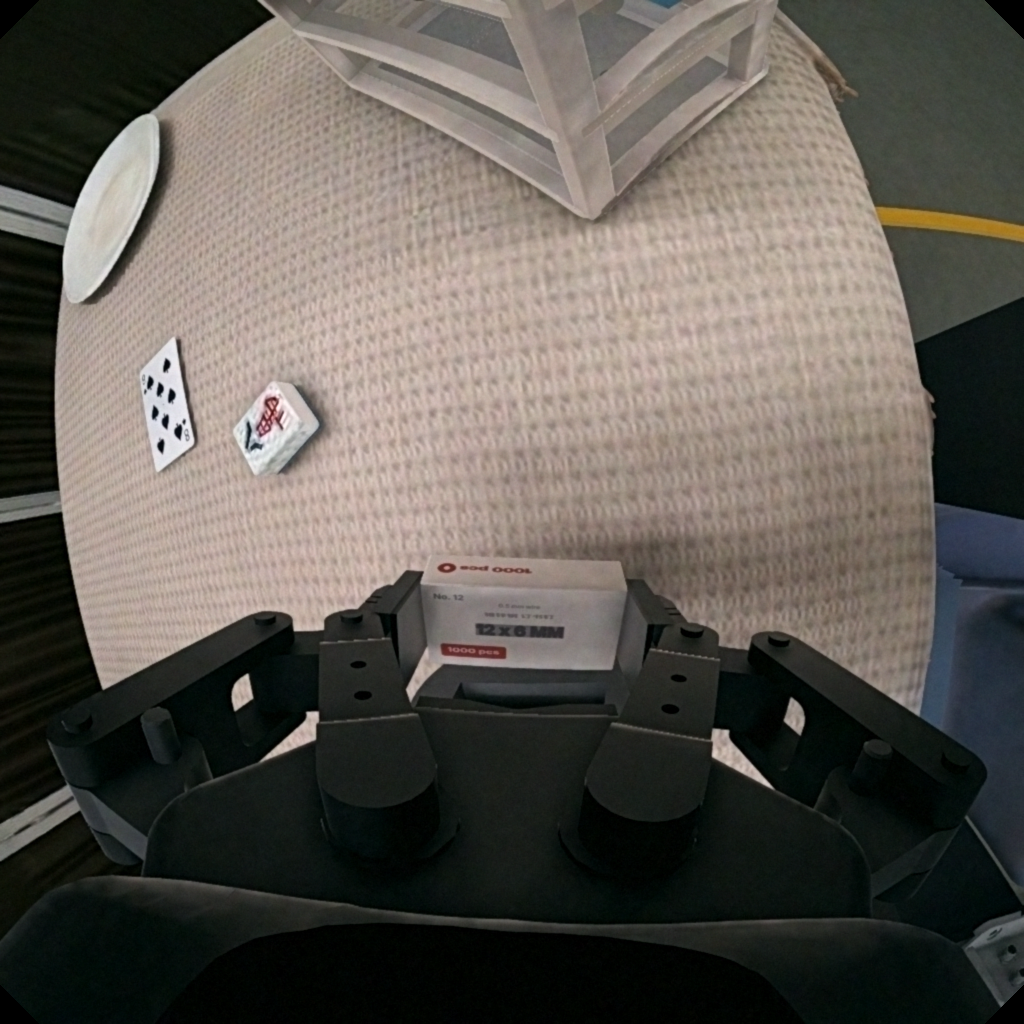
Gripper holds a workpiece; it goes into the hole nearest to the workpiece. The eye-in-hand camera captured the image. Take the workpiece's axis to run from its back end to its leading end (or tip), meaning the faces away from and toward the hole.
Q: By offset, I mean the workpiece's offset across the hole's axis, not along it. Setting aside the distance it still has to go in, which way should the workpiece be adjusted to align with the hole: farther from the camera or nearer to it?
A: Farther

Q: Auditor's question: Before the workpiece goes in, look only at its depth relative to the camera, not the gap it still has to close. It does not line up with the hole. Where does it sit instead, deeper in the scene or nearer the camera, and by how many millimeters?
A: Nearer the camera, 10.5 mm

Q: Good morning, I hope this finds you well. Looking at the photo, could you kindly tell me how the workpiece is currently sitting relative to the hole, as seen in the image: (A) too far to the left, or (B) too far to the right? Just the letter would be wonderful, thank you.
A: B

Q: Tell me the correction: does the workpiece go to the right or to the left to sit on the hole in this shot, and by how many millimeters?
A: To the left, 1.9 millimeters

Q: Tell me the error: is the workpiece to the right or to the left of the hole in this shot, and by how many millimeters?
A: To the right, 1.9 millimeters

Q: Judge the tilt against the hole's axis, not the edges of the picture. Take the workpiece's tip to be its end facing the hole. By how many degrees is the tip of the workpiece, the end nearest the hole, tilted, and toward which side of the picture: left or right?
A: 10.5° to the left

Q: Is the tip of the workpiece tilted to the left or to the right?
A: The tip is tilted to the left.

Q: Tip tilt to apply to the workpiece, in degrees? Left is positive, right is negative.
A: -10.5°

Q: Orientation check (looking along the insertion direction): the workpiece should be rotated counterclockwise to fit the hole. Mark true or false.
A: False

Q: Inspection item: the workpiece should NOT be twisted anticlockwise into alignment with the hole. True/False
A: True

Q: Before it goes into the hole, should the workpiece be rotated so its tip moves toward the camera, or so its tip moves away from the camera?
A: It should be rotated so its tip moves toward the camera.

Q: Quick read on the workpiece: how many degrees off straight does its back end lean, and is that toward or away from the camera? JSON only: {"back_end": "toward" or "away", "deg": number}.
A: {"back_end": "toward", "deg": 10.4}
